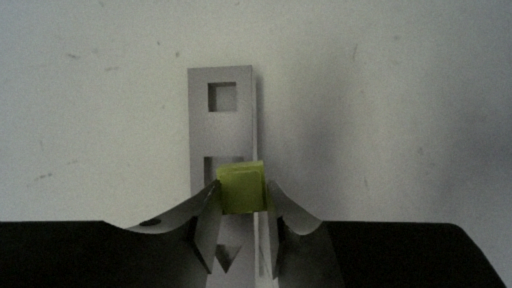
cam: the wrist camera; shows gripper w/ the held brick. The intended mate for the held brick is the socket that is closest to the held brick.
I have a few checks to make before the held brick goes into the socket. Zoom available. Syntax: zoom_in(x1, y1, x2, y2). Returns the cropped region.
zoom_in(160, 100, 330, 270)
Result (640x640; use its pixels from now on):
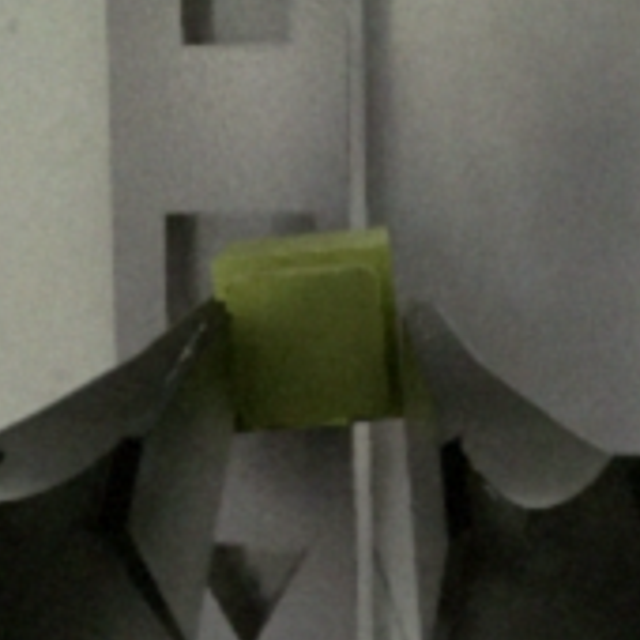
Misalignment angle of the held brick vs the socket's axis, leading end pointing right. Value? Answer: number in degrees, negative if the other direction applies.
-6
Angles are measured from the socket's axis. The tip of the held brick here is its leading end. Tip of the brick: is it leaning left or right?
Left.
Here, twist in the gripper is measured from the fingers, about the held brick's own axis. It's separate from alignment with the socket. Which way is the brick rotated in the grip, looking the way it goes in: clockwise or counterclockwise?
counterclockwise
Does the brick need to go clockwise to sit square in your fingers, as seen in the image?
Yes
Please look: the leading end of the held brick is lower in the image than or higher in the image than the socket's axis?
Lower
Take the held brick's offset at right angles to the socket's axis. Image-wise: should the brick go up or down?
Up
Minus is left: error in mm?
17 mm
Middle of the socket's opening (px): [240, 288]
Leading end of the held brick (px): [314, 311]
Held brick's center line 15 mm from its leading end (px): [310, 333]
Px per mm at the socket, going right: 4.6
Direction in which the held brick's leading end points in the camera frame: [-0.01, -0.08, 1.00]
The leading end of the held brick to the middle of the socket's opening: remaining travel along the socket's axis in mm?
Can't tell exactly from this far: probably 0 to 12 mm. A closer look would settle it.
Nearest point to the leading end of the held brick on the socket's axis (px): [231, 295]
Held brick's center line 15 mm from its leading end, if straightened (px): [301, 330]
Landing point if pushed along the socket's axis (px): [319, 304]
